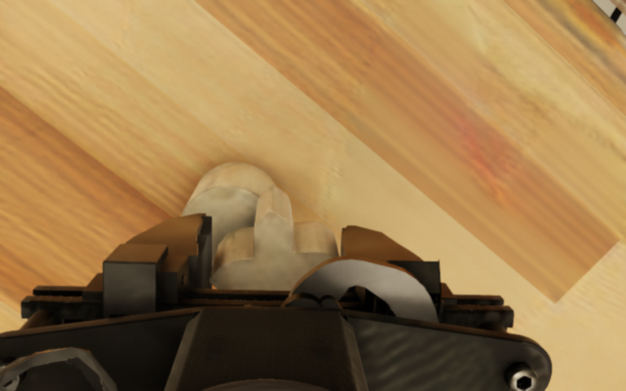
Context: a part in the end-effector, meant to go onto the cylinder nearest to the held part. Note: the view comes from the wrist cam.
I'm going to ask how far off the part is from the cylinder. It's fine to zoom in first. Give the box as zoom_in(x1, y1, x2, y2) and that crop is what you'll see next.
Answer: zoom_in(130, 61, 460, 391)
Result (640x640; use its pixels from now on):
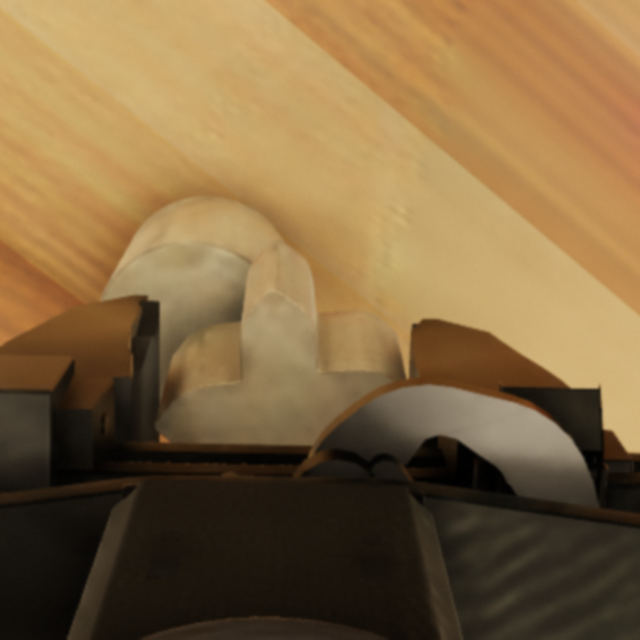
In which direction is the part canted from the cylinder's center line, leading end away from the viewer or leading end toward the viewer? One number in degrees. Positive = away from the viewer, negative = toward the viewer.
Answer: 0
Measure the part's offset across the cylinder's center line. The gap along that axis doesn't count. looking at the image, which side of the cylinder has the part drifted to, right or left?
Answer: right
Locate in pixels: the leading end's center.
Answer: [284, 347]
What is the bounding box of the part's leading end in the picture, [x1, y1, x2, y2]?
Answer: [167, 234, 402, 455]
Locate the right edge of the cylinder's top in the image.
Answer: [287, 352]
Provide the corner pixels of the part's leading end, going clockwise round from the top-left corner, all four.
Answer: [276, 234], [402, 334], [293, 455], [167, 360]
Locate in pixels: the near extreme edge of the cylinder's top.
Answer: [209, 242]
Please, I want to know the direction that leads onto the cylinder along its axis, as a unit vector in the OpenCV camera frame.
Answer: [-0.02, -0.27, 0.96]
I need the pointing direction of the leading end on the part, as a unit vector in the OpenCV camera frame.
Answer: [-0.04, -0.28, 0.96]
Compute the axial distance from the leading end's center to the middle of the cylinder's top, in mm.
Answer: 2.2 mm
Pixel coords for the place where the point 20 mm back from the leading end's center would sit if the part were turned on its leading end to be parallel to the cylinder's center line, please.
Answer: [280, 398]
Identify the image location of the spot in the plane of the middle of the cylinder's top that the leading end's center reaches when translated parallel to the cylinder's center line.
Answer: [285, 342]
